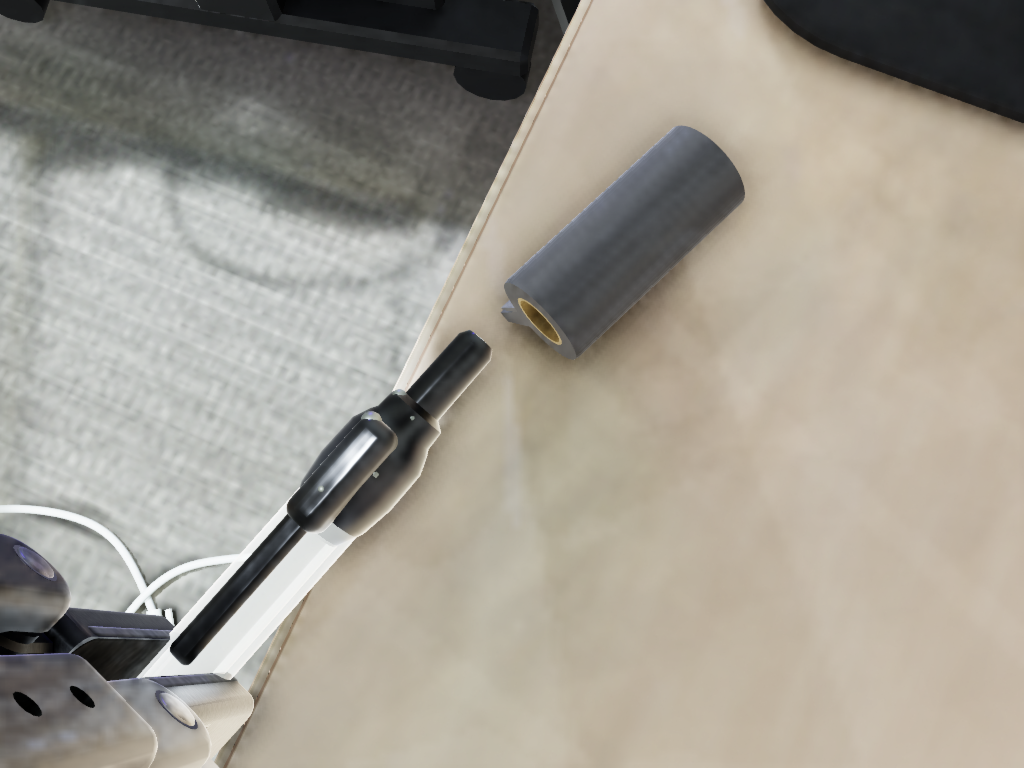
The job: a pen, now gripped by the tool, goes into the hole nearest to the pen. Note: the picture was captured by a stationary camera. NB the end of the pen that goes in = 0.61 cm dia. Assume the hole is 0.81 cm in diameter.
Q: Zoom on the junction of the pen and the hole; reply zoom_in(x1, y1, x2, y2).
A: zoom_in(270, 190, 600, 520)
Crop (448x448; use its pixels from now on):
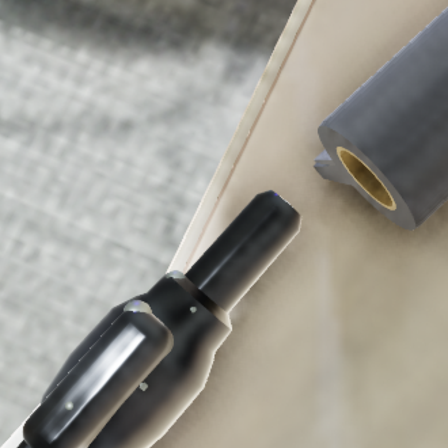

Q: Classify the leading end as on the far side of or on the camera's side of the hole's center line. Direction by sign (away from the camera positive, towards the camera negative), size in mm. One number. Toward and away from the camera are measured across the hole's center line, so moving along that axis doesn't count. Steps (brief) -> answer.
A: Leading end at x=287, y=202, hole at x=366, y=178
Gap along the axis ≈ 8.4 mm
Pushed straight in, it lands at x=344, y=149
Its miss has a component of 4.4 px towards the camera
Scale that way ≈ 2.02 px/mm
Offset = 4.4 / 2.02 = 2.2 mm
Answer: -2.2

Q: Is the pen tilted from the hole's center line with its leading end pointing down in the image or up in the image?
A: up
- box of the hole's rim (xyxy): [339, 150, 392, 206]
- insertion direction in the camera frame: [0.72, -0.68, 0.16]
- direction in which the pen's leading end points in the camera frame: [0.66, -0.75, 0.05]
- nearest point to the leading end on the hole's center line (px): x=309, y=230
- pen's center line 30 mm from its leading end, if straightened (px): x=75, y=397
